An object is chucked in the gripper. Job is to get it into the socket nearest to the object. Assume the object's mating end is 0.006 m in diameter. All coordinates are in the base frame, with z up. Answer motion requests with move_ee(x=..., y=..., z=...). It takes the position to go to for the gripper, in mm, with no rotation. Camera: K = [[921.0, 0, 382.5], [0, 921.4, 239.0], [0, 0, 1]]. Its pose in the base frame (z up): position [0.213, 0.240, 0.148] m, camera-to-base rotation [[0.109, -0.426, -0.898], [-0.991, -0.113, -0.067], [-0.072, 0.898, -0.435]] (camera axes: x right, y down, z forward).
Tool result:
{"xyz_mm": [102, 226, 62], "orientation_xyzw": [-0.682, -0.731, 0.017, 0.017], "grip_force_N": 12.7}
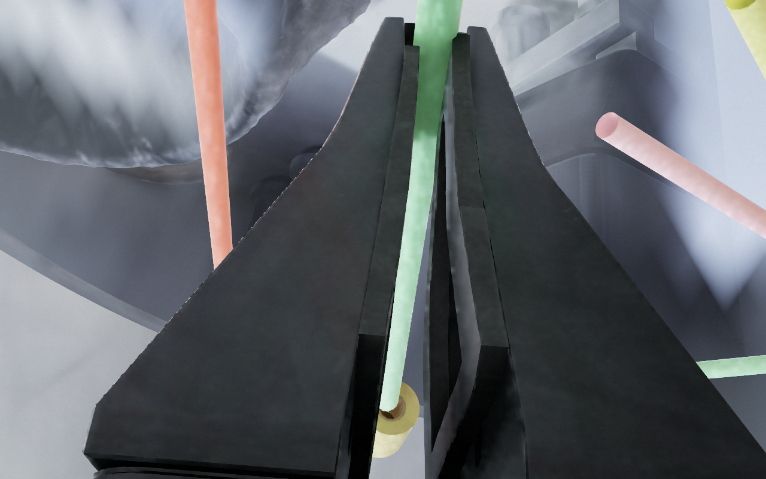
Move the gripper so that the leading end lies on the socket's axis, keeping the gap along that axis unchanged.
move_ee(x=102, y=224, z=62)
